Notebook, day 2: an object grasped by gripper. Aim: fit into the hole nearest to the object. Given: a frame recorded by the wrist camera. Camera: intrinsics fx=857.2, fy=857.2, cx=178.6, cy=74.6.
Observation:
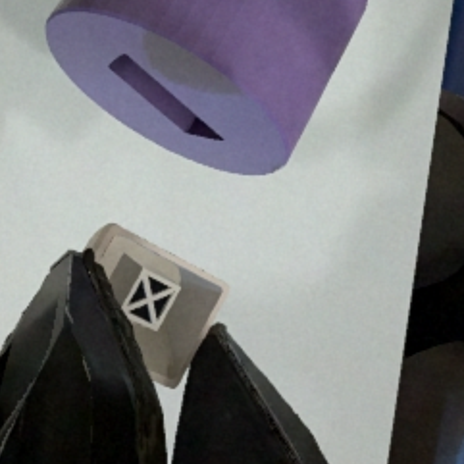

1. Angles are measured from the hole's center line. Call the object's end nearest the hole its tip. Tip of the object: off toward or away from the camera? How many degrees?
Toward, 14.1°
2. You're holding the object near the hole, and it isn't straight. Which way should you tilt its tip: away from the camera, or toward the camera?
away
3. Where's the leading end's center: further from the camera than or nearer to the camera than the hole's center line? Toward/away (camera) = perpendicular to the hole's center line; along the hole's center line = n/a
nearer
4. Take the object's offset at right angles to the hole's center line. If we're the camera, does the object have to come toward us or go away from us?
away from us
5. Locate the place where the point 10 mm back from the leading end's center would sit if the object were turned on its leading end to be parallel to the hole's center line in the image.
[130, 306]
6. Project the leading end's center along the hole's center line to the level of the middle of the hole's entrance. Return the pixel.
[231, 123]
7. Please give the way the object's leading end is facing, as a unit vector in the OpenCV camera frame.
[0.48, -0.86, 0.14]
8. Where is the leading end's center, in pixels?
[162, 247]
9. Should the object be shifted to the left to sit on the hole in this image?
Yes
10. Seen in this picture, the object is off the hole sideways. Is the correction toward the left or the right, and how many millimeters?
Toward the left, 12.0 mm
